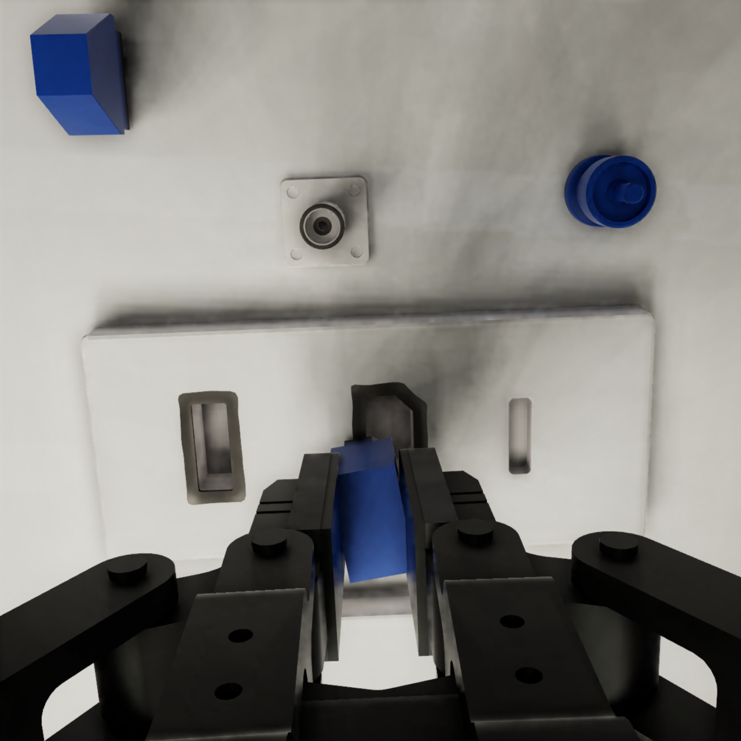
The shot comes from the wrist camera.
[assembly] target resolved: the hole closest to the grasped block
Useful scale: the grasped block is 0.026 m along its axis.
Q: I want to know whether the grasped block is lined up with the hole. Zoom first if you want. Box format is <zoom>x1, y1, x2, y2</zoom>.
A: <zoom>270, 350, 500, 580</zoom>
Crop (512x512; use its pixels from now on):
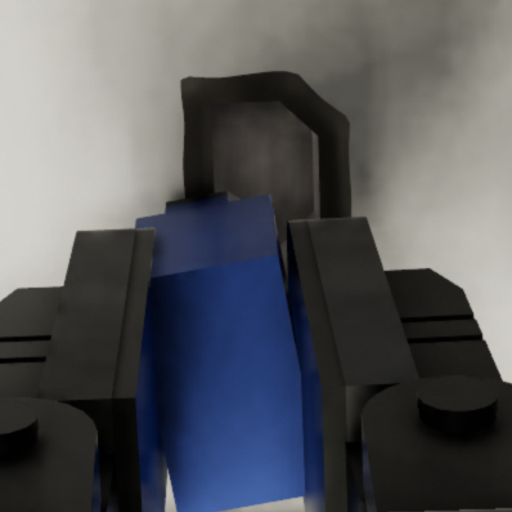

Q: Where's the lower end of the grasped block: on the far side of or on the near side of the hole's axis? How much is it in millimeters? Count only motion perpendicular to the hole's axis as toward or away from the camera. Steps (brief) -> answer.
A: Leading end at [223, 276], hole at [266, 197]
Gap along the axis ≈ 0.7 mm
Pushed straight in, it lands at [223, 273]
Its miss has a component of 71.9 px to the far side
Scale that way ≈ 10.06 px/mm
Offset = 71.9 / 10.06 = 7.1 mm
Answer: far side, 7.1 mm

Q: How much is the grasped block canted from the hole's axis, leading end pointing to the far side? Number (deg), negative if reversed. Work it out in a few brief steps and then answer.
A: Leading end at [223, 276]
20 mm back along its center line: [226, 358]
If it were straight, that would be at [227, 362]
The difference has a component of 3.7 px to the near side
At about 11.15 px/mm, that's 3.7 / 11.15 = 0.3 mm
Its rear end leans asin(0.3 / 20) = 1° that way, so its leading end points to the far side
Answer: +1

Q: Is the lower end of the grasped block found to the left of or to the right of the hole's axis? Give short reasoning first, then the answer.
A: Leading end at [223, 276], hole at [266, 197]
Gap along the axis ≈ 0.7 mm
Pushed straight in, it lands at [223, 273]
Its miss has a component of 49.4 px left
Scale that way ≈ 10.59 px/mm
Offset = 49.4 / 10.59 = 4.7 mm
Answer: left
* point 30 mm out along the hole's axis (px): [281, 320]
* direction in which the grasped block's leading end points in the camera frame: [-0.01, -0.22, 0.98]
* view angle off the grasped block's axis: 20 degrees
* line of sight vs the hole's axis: 19 degrees
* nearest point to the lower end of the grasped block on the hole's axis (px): [267, 200]
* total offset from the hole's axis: 8.5 mm
